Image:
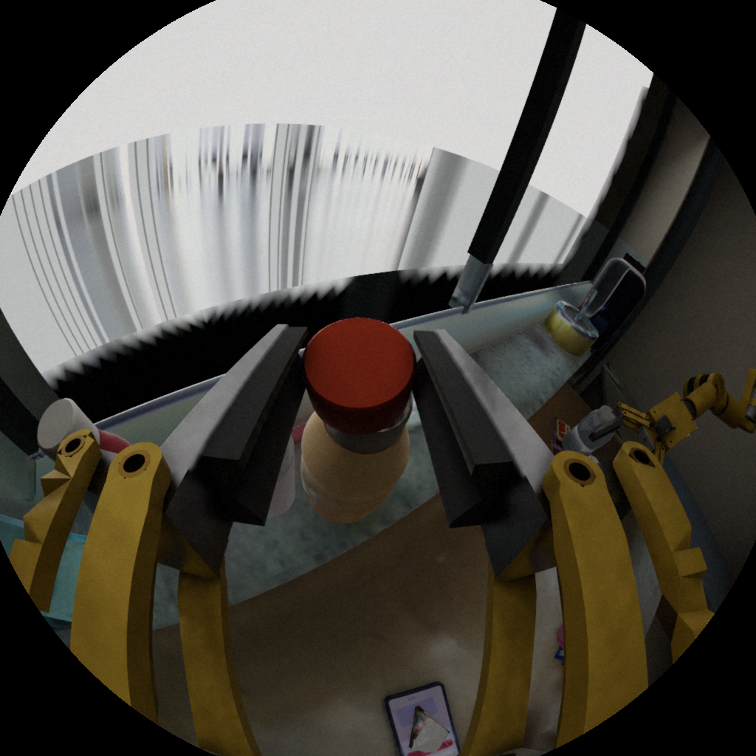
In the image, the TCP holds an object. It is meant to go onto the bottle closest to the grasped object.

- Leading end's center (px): [359, 387]
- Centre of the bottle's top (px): [371, 396]
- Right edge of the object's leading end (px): [408, 398]
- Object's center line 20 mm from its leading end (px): [358, 357]
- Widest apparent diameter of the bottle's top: 86 px
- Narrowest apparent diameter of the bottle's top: 68 px
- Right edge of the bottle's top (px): [412, 408]
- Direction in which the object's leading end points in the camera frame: [-0.05, 0.52, 0.85]
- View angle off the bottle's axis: 38.3°
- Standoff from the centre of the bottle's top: 5.0 mm
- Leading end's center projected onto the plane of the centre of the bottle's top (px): [357, 394]

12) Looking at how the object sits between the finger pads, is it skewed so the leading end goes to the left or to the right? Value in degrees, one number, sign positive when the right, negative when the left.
1.3

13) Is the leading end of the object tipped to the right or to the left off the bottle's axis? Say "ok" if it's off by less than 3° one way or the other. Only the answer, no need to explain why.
Right

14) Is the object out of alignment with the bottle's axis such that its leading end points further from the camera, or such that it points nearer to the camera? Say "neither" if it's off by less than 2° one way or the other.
Further

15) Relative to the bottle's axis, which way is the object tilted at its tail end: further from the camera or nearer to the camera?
Nearer

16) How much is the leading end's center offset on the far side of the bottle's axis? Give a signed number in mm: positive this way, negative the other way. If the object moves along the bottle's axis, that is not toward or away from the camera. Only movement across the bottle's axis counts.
-1.2
